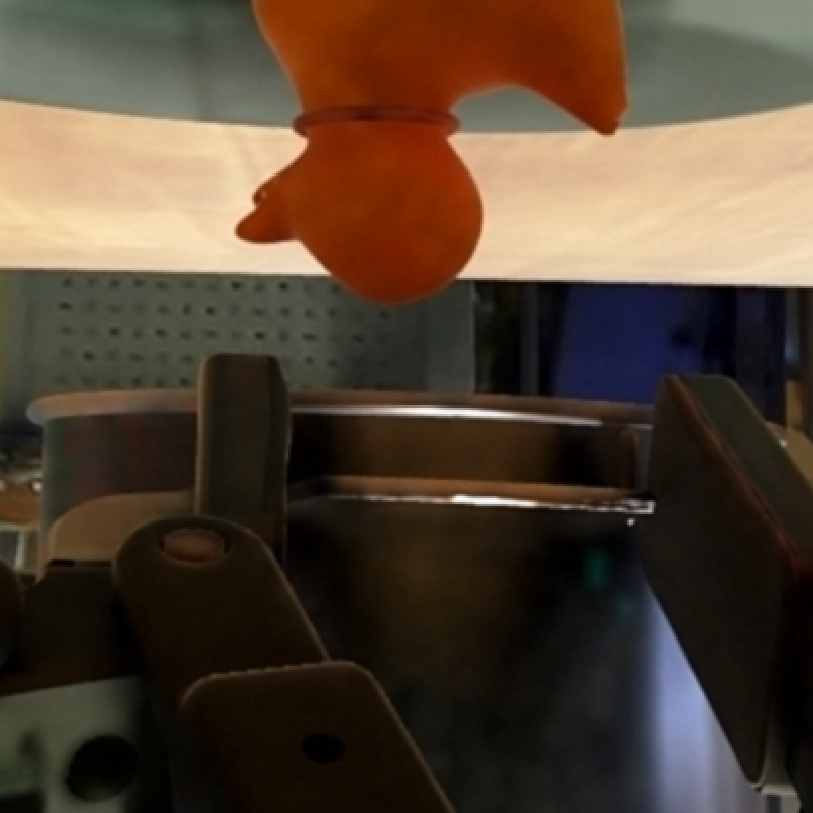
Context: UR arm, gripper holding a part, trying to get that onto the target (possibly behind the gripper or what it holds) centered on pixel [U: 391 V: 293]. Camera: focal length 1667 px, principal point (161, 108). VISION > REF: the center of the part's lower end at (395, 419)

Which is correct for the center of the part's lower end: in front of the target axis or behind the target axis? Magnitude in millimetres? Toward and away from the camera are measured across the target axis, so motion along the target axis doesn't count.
Hard to tell from this view: somewhere between 4.0 mm in front and 11.0 mm behind. I'd look again from closer, or from another side.
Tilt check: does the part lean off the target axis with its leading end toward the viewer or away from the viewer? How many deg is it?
4 degrees away
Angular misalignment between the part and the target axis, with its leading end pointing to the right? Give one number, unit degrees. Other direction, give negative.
0
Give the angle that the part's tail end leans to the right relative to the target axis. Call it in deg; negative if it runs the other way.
0
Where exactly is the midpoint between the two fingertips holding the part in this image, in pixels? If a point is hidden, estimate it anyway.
(457, 448)
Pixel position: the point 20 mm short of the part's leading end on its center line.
(394, 578)
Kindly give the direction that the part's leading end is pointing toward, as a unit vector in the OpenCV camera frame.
[0.04, -0.97, 0.24]
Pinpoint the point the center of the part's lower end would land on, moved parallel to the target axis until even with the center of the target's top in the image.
(396, 296)
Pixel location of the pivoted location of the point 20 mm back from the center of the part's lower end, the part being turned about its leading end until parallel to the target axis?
(395, 578)
